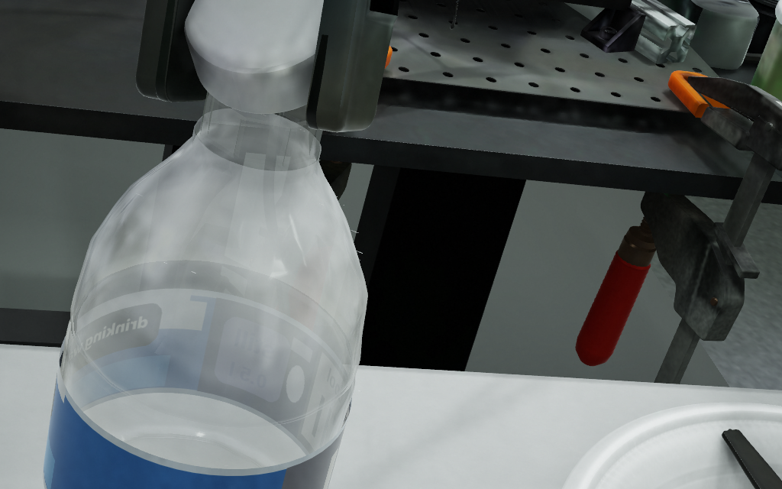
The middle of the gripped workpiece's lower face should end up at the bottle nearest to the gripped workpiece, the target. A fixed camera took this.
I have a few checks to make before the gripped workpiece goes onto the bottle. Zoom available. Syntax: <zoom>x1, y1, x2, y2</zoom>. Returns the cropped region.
<zoom>160, 0, 390, 230</zoom>
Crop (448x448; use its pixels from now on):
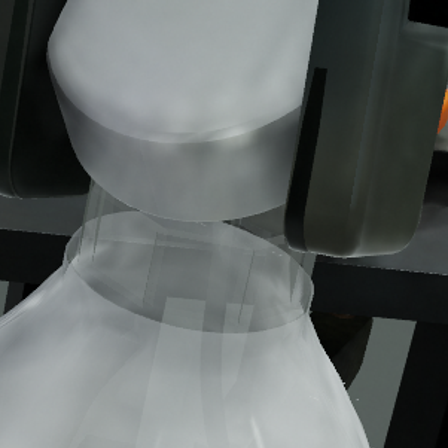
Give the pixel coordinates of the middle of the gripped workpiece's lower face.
(221, 107)
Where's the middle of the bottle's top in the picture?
(207, 190)
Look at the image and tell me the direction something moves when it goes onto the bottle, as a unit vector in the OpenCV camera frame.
[-0.23, 0.84, 0.49]
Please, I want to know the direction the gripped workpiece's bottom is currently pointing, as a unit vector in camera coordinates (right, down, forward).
[0.09, 0.55, 0.83]
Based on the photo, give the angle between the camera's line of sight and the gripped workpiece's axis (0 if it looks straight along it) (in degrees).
43
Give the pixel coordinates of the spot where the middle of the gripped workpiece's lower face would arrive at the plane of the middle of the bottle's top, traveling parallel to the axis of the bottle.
(203, 189)
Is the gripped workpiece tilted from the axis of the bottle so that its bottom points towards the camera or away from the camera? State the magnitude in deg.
27° away
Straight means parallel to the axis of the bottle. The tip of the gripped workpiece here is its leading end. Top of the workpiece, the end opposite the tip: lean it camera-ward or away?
Away
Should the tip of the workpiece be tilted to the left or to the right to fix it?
The tip should be tilted to the left.
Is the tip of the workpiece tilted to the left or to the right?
The tip is tilted to the right.
